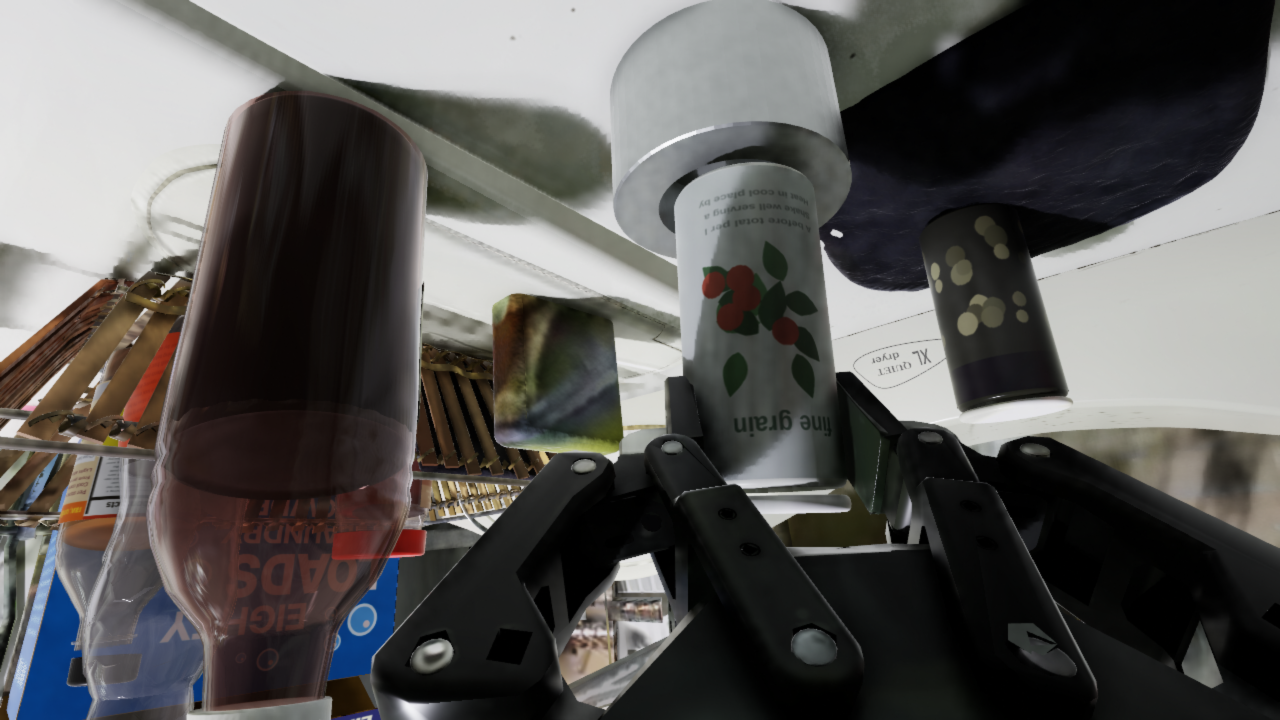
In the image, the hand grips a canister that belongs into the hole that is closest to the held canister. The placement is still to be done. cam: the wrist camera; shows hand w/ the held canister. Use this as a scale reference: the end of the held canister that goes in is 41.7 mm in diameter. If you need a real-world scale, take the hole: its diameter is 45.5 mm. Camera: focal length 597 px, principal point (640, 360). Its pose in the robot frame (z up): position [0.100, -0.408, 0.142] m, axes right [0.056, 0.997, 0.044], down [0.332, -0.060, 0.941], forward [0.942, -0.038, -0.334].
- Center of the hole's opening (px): (730, 205)
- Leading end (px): (742, 197)
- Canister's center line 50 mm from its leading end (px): (753, 358)
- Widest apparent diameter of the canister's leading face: 137 px
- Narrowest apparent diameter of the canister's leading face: 67 px
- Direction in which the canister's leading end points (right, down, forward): [-0.02, -0.97, 0.24]
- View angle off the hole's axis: 57°
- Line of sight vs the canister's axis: 62°
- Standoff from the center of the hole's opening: 4 mm
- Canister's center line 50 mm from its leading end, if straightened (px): (761, 353)
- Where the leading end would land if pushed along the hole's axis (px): (741, 187)

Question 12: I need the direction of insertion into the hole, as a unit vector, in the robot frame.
[0.00, 0.00, -1.00]

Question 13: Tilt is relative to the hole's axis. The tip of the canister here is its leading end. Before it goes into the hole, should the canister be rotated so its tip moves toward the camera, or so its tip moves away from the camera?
It should be rotated so its tip moves away from the camera.

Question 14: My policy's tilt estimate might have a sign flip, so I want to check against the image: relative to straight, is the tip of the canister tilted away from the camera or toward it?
The tip is tilted toward the camera.

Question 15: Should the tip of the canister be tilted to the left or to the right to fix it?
The tip should be tilted to the left.

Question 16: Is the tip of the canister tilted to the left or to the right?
The tip is tilted to the right.

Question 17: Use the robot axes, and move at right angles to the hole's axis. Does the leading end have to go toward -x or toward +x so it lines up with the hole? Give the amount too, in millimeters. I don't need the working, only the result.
+x, 9 mm

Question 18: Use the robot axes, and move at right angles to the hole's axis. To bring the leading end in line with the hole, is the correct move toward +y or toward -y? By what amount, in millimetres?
-y, 3 mm

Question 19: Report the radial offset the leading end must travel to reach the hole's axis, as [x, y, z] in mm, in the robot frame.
[9.4, -2.7, 0.0]

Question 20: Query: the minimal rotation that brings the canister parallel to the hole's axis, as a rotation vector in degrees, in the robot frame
[-2, -6, 0]

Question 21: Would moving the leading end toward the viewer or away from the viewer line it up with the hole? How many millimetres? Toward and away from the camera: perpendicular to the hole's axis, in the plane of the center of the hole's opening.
Away, 9 mm

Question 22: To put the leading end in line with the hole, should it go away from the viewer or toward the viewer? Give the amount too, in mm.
Away, 9 mm
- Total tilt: 6°
